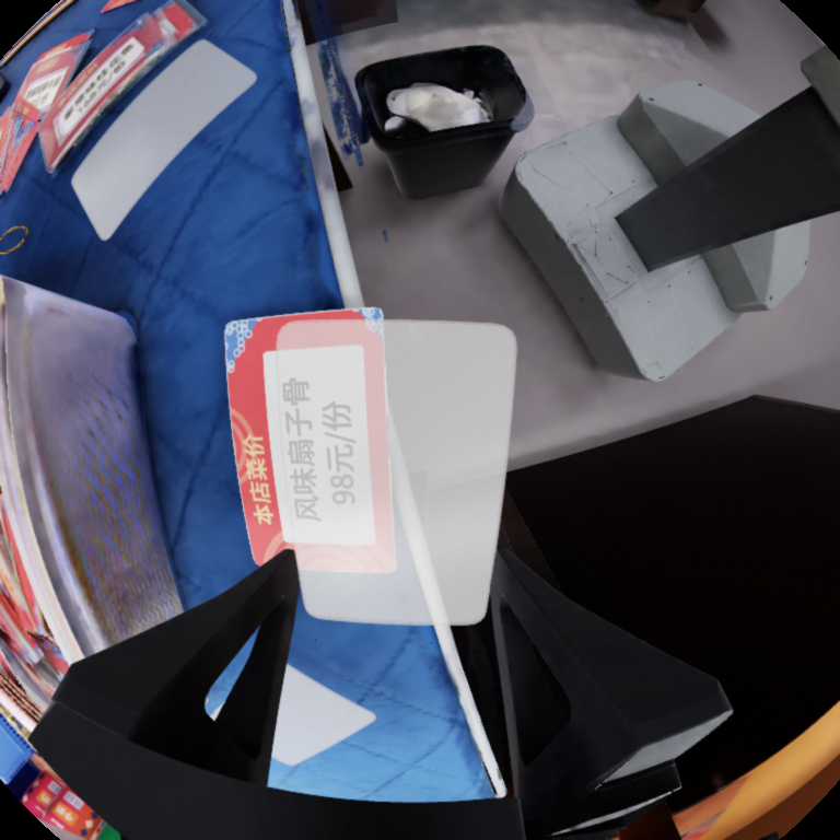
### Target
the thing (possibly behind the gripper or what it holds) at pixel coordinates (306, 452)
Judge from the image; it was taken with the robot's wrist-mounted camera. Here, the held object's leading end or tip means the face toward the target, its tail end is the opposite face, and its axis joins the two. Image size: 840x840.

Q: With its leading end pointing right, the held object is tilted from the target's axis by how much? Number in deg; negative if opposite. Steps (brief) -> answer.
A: Leading end at [393, 498]
10 mm back along its center line: [390, 517]
If it were straight, that would be at [389, 513]
The difference has a component of 1.1 px right
At about 4.0 px/mm, that's 1.1 / 4.0 = 0.3 mm
Its tail end leans asin(0.3 / 10) = 2° that way, so its leading end points left
Answer: -2
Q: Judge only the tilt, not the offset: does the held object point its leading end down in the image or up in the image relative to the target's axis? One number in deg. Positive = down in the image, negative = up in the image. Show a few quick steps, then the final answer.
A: Leading end at [393, 498]
10 mm back along its center line: [390, 517]
If it were straight, that would be at [389, 513]
The difference has a component of 3.8 px down in the image
At about 3.65 px/mm, that's 3.8 / 3.65 = 1.0 mm
Its tail end leans asin(1.0 / 10) = 6° that way, so its leading end points up in the image
Answer: -6
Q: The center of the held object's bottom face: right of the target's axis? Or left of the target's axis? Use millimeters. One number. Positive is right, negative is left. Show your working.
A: Leading end at [393, 498], target at [306, 452]
Gap along the axis ≈ 17.6 mm
Pushed straight on, it lands at [398, 478]
Its miss has a component of 91.5 px right
Scale that way ≈ 3.06 px/mm
Offset = 91.5 / 3.06 = 29.9 mm
Answer: 29.9
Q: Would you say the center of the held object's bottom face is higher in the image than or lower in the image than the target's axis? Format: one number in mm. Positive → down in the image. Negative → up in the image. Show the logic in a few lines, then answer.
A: Leading end at [393, 498], target at [306, 452]
Gap along the axis ≈ 17.6 mm
Pushed straight on, it lands at [398, 478]
Its miss has a component of 24.8 px down in the image
Scale that way ≈ 3.01 px/mm
Offset = 24.8 / 3.01 = 8.2 mm
Answer: 8.2
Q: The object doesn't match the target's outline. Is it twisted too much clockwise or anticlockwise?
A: clockwise
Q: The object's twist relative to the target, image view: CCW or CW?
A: CW
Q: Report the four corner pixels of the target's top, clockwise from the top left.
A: [222, 321], [384, 305], [398, 574], [253, 566]
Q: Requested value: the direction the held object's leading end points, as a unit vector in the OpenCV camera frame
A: [0.00, -0.26, 0.96]
